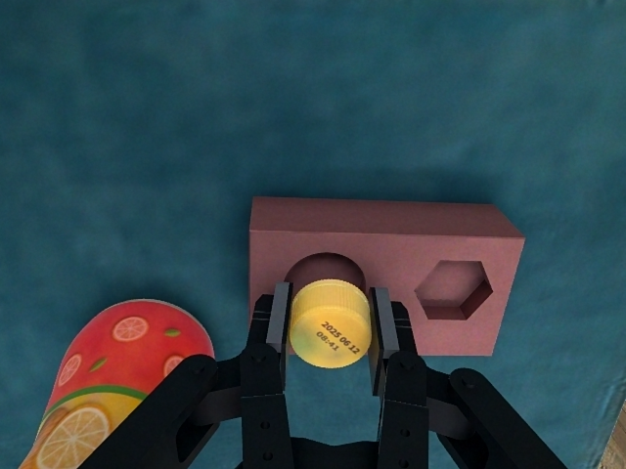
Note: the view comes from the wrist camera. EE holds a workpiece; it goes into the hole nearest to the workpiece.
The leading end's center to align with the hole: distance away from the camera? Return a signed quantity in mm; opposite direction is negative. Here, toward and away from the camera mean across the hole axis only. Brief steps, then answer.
Leading end at [330, 310], hole at [324, 288]
Gap along the axis ≈ 12.9 mm
Pushed straight in, it lands at [327, 292]
Its miss has a component of 4.0 px further from the camera
Scale that way ≈ 2.01 px/mm
Offset = 4.0 / 2.01 = 2.0 mm
=> -2.0
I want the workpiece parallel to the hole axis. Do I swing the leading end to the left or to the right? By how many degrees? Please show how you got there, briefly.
Leading end at [330, 310]
10 mm back along its center line: [330, 327]
If it were straight, that would be at [332, 326]
The difference has a component of 2.5 px to the left
At about 2.67 px/mm, that's 2.5 / 2.67 = 0.9 mm
Its tail end leans asin(0.9 / 10) = 5° that way, so its leading end points to the right
=> left, 5°
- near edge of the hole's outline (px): [319, 252]
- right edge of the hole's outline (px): [365, 282]
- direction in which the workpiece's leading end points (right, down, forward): [0.03, -0.51, 0.86]
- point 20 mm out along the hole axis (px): [328, 318]
